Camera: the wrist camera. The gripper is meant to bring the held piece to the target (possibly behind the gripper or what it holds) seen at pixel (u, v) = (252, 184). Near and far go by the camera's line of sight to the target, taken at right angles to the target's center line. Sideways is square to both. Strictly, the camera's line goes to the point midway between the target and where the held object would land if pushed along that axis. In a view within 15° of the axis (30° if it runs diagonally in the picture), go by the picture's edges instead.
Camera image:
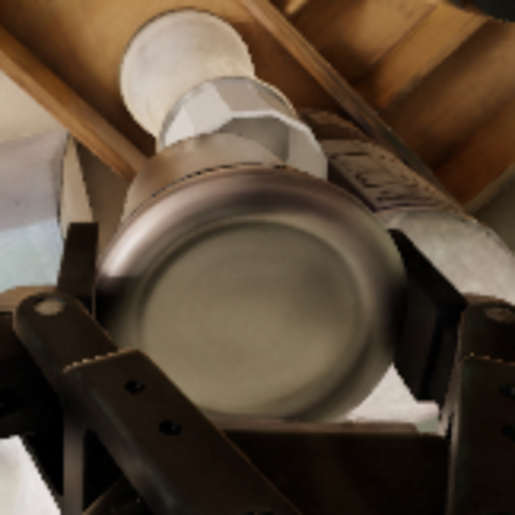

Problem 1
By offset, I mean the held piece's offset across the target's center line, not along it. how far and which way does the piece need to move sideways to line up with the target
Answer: 14.4 mm right
